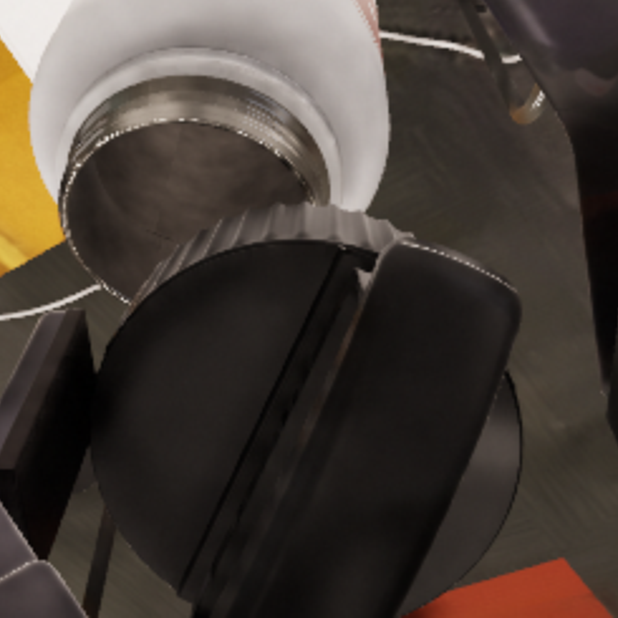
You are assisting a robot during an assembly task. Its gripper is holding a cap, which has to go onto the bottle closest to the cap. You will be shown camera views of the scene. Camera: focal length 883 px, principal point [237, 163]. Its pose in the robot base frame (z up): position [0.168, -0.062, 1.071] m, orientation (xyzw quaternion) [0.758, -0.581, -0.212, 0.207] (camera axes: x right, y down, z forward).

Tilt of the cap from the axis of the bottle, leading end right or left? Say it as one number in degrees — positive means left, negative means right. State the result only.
-3
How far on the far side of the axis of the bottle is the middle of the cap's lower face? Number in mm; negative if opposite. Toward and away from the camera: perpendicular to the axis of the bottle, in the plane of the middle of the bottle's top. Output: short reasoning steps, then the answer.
Leading end at [303, 380], bottle at [189, 229]
Gap along the axis ≈ 38.1 mm
Pushed straight on, it lands at [306, 247]
Its miss has a component of 5.3 px farther from the camera
Scale that way ≈ 3.56 px/mm
Offset = 5.3 / 3.56 = 1.5 mm
=> 1.5
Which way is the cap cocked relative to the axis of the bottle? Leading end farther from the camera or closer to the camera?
farther
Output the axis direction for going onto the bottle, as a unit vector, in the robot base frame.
[0.00, 0.00, -1.00]
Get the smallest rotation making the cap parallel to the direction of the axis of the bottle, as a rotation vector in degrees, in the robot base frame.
[6, -21, 0]
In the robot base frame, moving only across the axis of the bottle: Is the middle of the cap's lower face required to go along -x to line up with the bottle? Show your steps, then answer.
Move right ≈ -25.8 mm, along [0.16, -0.99, 0.00]
Move farther from the camera ≈ -1.5 mm, along [-0.99, -0.16, 0.00]
x: -25.8 × 0.16 + -1.5 × -0.99 = -2.6 mm
=> yes
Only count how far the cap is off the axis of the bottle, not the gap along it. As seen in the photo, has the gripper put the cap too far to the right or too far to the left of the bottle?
It has put it too far to the right.
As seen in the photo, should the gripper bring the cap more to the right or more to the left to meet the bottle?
It should bring it more to the left.
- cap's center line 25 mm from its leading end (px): [299, 453]
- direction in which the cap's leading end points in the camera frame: [0.10, -0.21, 0.97]
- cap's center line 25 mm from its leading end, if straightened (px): [300, 500]
